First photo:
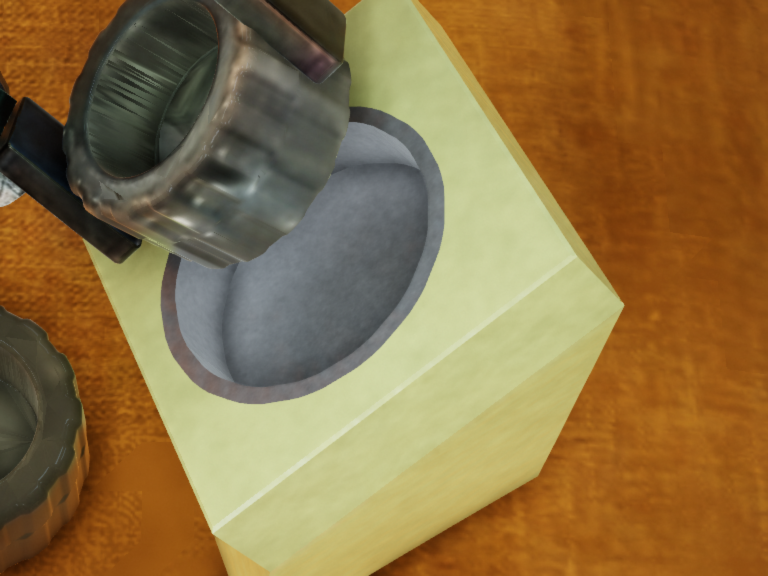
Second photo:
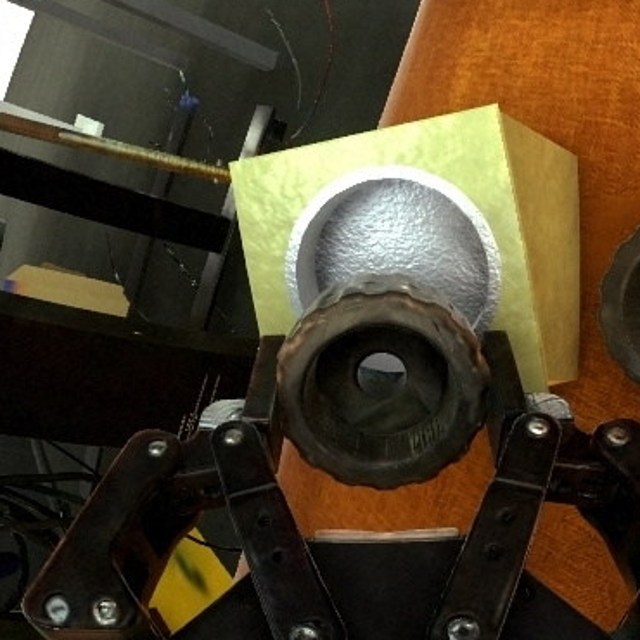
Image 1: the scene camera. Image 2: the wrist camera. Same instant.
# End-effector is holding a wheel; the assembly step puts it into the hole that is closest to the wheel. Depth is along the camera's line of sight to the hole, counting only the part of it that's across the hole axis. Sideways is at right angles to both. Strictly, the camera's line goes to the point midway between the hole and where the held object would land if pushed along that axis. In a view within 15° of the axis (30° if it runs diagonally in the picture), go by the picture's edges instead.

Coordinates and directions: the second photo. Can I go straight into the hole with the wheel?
Not yet. Tilt the wheel's back end 12.8 degrees left, pivoting on its leading end. Move the wheel 27 mm up in the image. Then slide it straight in.
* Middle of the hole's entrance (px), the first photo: (298, 251)
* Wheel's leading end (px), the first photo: (253, 141)
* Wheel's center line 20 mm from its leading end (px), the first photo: (186, 106)
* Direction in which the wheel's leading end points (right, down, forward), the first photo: [0.68, 0.34, 0.65]
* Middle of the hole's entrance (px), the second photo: (388, 277)
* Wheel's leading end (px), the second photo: (382, 364)
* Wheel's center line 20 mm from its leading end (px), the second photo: (381, 386)
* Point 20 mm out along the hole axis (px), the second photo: (373, 288)
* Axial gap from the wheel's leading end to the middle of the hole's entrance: 9 mm
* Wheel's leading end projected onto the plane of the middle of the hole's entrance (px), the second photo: (388, 356)
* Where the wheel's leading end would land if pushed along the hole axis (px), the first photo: (274, 160)

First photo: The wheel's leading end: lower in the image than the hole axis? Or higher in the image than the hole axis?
Higher

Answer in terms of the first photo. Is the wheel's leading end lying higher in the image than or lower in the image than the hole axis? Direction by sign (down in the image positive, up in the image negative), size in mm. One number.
-11
